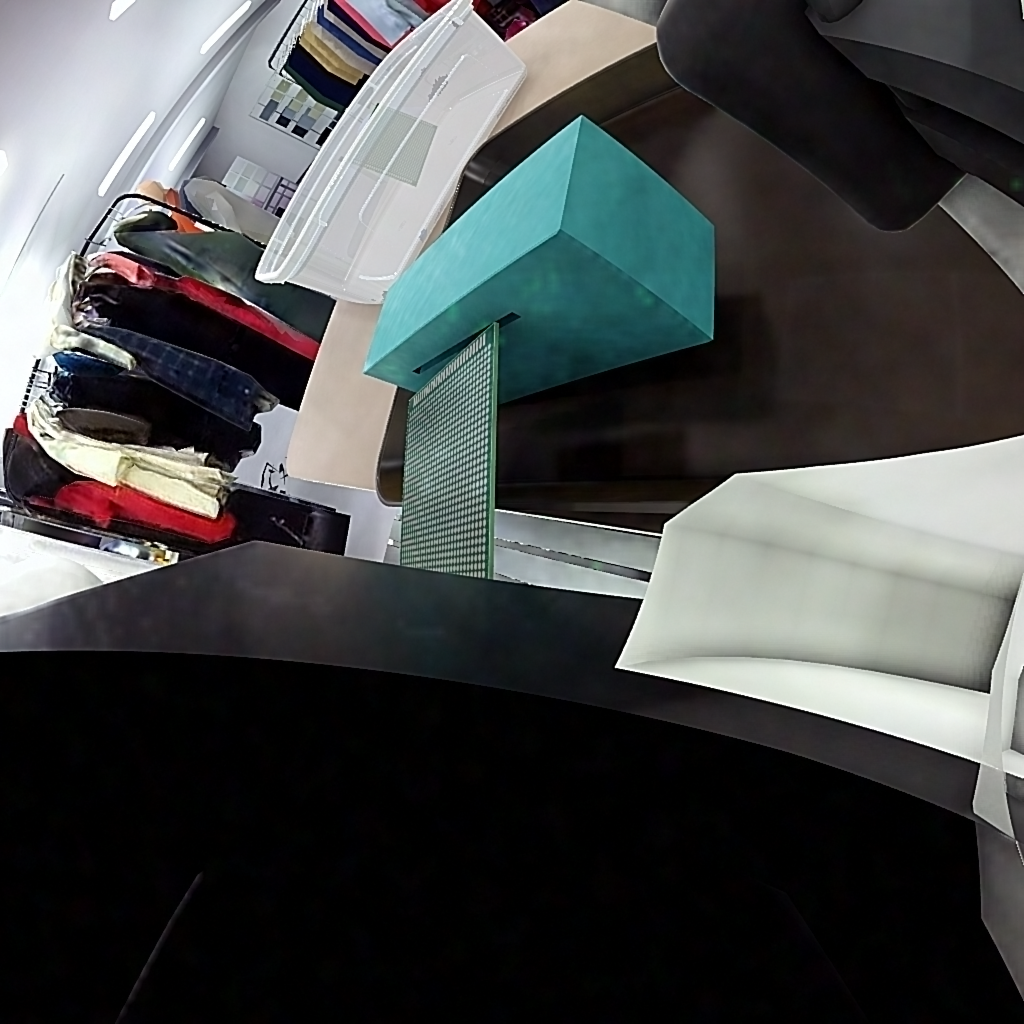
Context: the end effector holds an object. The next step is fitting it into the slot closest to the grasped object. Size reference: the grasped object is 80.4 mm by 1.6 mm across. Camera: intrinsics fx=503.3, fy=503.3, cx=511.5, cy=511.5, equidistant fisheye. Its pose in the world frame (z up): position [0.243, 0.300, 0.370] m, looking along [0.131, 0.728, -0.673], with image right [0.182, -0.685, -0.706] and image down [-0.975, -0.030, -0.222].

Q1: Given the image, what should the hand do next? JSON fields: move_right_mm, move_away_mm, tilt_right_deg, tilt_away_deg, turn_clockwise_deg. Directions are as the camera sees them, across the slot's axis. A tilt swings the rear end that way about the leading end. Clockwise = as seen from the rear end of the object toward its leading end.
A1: {"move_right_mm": 2.4, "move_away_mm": -0.9, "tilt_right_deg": -9, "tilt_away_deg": 4, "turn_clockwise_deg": 4}
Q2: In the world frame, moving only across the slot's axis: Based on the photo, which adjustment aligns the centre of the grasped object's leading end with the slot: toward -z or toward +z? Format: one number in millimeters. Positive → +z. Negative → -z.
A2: -2
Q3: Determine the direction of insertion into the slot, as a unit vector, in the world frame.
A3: [1.00, 0.00, 0.00]
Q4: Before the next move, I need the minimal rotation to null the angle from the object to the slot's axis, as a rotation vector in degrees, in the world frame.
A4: [0, 5, -8]
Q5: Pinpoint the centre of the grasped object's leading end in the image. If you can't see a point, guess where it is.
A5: x=446, y=367
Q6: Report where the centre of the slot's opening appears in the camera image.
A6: x=457, y=347
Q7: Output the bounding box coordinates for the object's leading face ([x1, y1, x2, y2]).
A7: [409, 321, 498, 400]
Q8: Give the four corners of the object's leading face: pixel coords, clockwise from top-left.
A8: x=409, y=400, x=494, y=321, x=498, y=322, x=412, y=400
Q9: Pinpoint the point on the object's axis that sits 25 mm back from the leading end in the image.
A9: x=442, y=426
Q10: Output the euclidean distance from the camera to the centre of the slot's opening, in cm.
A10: 20.5 cm
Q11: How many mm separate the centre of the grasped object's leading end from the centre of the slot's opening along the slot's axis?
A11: 9 mm
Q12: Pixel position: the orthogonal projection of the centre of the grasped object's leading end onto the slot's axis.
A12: x=452, y=367
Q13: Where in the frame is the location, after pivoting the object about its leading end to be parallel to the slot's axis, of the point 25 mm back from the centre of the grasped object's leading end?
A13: x=432, y=426
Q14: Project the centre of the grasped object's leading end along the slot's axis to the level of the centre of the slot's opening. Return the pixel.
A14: x=451, y=347
